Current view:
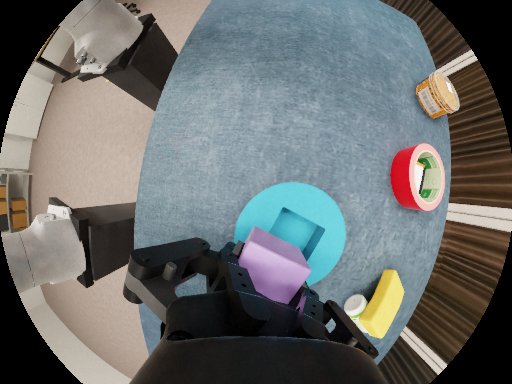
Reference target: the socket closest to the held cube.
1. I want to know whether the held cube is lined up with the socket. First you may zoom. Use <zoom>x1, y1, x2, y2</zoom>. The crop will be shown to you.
<zoom>190, 180, 370, 360</zoom>
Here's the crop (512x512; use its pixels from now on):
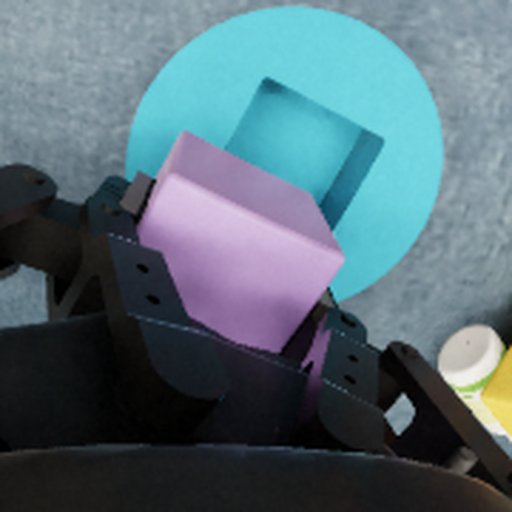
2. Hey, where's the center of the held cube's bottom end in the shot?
[212, 225]
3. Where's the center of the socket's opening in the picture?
[291, 174]
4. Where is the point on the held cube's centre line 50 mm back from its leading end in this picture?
[210, 299]
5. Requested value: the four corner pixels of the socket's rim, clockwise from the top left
[264, 75], [387, 139], [313, 262], [192, 205]
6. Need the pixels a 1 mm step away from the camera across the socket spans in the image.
2.5
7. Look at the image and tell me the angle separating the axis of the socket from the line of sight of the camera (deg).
19°
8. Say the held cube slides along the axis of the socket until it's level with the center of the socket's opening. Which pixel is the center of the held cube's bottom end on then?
[212, 203]
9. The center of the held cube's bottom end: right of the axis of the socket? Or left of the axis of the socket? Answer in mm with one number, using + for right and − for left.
-31.8
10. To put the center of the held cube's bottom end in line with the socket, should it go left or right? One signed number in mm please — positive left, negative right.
-31.8
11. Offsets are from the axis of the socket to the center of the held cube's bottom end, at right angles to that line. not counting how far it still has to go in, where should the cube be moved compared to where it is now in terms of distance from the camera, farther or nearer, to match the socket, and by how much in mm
nearer, 5.1 mm
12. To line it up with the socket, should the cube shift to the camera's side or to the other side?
the camera's side
